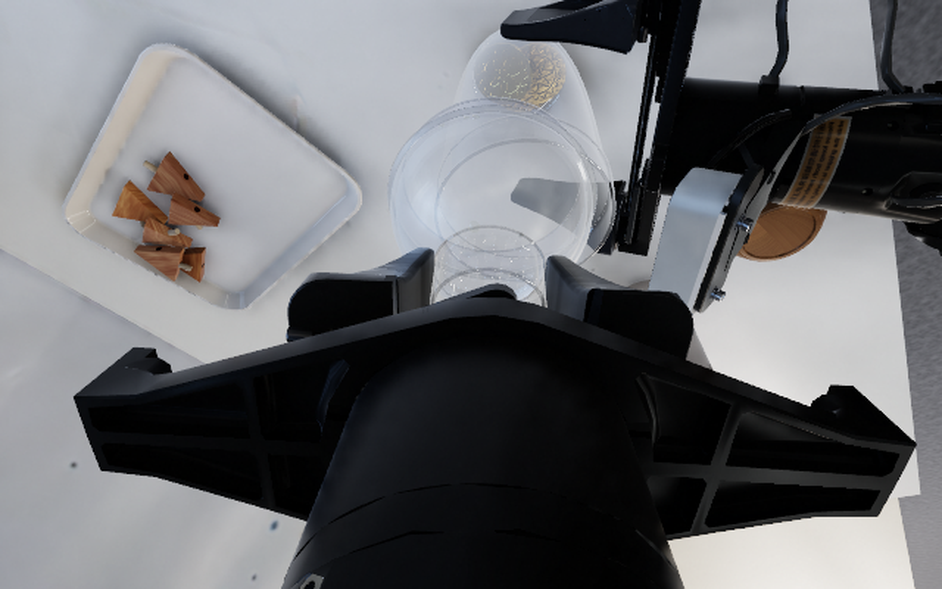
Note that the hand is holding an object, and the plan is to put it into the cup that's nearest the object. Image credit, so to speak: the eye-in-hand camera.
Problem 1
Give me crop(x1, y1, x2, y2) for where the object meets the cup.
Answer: crop(330, 0, 760, 430)
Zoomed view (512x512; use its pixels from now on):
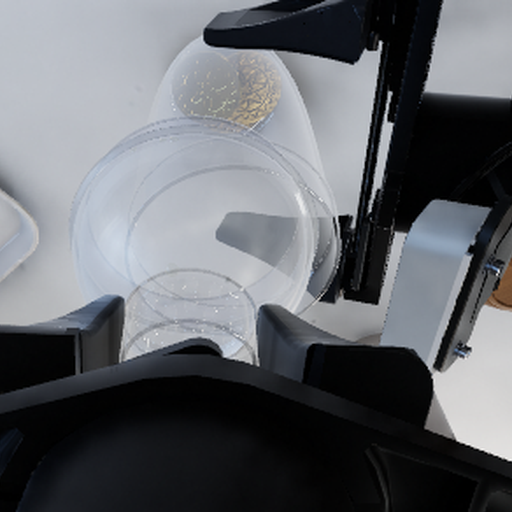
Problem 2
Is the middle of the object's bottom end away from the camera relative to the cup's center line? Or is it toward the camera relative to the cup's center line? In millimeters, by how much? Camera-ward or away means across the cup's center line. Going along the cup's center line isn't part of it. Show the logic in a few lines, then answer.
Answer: Leading end at (193, 219), cup at (230, 262)
Gap along the axis ≈ 2.4 mm
Pushed straight in, it lands at (193, 215)
Its miss has a component of 47.0 px toward the camera
Scale that way ≈ 2.12 px/mm
Offset = 47.0 / 2.12 = 22.2 mm
Answer: Toward, 22.2 mm
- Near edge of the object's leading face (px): (189, 114)
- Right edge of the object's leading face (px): (302, 217)
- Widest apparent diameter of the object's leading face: 217 px
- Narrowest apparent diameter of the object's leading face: 185 px
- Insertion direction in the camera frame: [0.05, -0.74, 0.67]
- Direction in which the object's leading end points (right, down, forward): [0.05, -0.72, 0.69]
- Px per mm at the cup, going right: 2.5
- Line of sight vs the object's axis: 34°
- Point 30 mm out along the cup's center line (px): (232, 314)
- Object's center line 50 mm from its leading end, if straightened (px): (189, 313)
